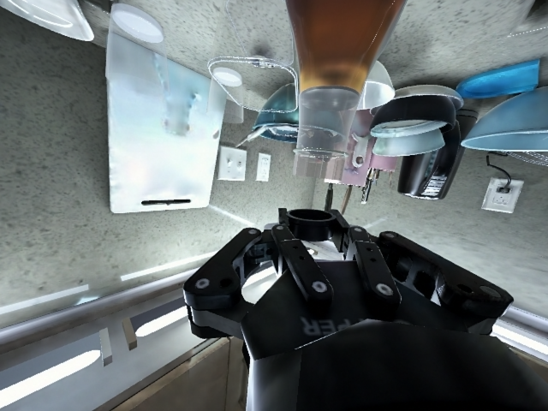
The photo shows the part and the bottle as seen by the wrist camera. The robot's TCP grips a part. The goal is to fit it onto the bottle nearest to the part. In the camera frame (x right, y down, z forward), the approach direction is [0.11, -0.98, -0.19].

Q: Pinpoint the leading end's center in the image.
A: (310, 214)
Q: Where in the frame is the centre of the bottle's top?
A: (316, 177)
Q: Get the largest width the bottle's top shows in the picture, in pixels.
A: 49
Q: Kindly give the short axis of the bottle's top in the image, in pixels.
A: 1
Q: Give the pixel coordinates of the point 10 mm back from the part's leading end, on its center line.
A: (309, 225)
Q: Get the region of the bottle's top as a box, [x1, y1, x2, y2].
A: [292, 174, 341, 180]
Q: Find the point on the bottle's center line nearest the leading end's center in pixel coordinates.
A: (310, 217)
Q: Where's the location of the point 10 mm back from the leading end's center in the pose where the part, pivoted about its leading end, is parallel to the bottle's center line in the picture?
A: (308, 225)
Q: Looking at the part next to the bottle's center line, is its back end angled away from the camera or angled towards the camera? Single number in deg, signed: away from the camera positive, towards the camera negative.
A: +2
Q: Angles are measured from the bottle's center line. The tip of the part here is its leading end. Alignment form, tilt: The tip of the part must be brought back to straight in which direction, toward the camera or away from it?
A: The tip must be brought back 2° away from the camera.
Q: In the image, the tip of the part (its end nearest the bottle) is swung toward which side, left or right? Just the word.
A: left
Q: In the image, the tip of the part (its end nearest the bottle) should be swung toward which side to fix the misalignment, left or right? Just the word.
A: right
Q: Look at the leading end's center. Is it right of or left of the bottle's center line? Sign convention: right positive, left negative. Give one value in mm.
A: 0
